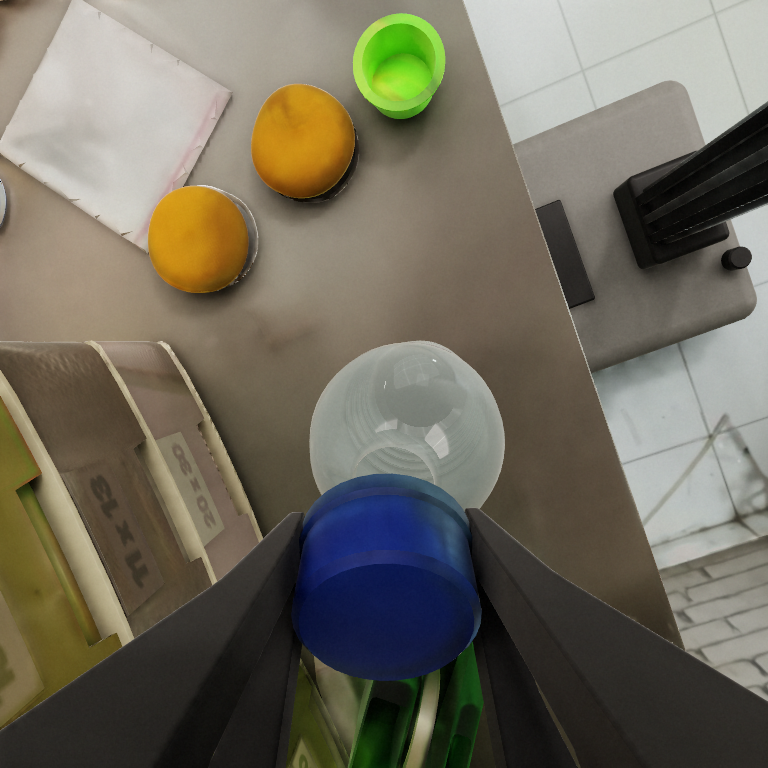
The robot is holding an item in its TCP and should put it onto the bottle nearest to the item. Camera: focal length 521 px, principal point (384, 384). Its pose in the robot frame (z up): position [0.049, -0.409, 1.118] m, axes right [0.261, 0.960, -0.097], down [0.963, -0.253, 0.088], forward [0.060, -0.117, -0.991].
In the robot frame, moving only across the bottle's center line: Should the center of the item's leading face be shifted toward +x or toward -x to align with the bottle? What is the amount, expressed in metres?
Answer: +x, 0.003 m
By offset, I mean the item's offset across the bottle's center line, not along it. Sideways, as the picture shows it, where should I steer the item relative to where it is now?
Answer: Further left
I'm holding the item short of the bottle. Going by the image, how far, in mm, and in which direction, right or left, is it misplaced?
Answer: 2 mm, right
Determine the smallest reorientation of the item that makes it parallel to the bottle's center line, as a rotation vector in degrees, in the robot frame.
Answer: [-1, -24, 0]
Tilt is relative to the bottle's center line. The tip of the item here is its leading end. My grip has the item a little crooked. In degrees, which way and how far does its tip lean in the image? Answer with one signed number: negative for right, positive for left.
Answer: 11°
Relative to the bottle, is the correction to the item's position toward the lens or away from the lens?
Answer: Away from the lens
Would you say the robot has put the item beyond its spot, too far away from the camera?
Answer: No
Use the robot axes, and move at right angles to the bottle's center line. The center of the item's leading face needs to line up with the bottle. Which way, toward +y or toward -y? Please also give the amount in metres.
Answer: -y, 0.004 m
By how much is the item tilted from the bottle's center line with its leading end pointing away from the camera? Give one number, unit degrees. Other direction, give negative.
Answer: -21
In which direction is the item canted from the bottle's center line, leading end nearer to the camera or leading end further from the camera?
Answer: Nearer
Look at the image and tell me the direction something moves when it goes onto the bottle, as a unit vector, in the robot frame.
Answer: [0.00, 0.00, -1.00]
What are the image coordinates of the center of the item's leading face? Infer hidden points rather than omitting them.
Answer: (385, 541)
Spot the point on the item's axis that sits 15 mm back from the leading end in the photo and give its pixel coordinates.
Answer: (386, 602)
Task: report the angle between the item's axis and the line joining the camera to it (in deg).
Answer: 45°
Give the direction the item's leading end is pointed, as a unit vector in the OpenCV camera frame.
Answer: [0.00, -0.47, 0.88]
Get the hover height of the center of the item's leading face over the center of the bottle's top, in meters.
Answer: 0.051 m
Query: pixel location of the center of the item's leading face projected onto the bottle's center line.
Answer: (372, 559)
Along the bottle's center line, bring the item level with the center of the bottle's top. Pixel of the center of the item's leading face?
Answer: (401, 476)
